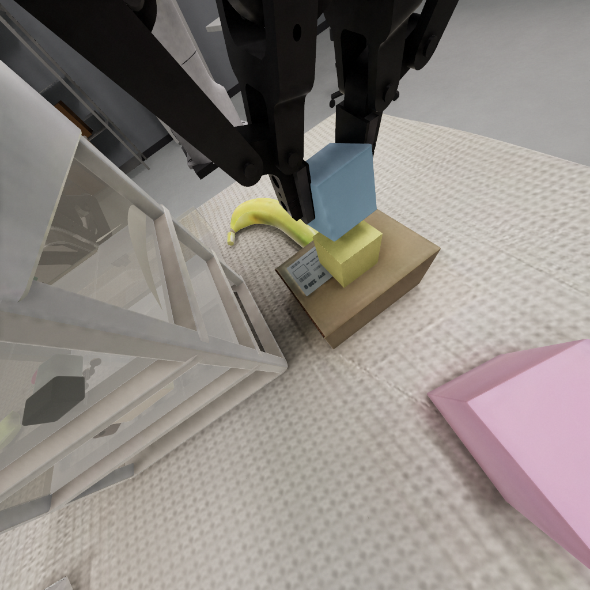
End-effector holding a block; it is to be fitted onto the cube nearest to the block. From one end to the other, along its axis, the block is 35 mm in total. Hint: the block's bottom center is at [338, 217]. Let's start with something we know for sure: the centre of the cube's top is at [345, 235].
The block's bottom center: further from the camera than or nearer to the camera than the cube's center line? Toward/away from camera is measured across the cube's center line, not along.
Further

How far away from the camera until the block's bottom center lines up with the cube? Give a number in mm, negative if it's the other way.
-4.6

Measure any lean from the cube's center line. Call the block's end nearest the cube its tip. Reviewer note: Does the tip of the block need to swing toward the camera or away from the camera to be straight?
The tip needs to swing 10° away from the camera.

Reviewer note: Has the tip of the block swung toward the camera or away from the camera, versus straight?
The tip has swung 10° toward the camera.

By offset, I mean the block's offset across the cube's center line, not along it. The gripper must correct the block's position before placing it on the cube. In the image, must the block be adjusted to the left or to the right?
To the right

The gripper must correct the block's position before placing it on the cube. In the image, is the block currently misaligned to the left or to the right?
To the left

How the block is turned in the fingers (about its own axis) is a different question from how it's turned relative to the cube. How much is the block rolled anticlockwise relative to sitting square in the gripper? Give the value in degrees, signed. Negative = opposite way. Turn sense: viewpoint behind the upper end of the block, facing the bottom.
0

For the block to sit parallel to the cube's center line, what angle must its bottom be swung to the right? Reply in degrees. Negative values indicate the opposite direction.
-7
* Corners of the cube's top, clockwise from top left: [311, 236], [348, 209], [383, 233], [340, 264]
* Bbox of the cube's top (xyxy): [311, 209, 383, 264]
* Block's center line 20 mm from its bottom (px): [331, 189]
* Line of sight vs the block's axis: 57 degrees
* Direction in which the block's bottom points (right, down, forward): [0.40, 0.54, 0.74]
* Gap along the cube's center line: 12.5 mm
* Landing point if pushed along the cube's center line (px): [340, 231]
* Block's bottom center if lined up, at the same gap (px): [343, 222]
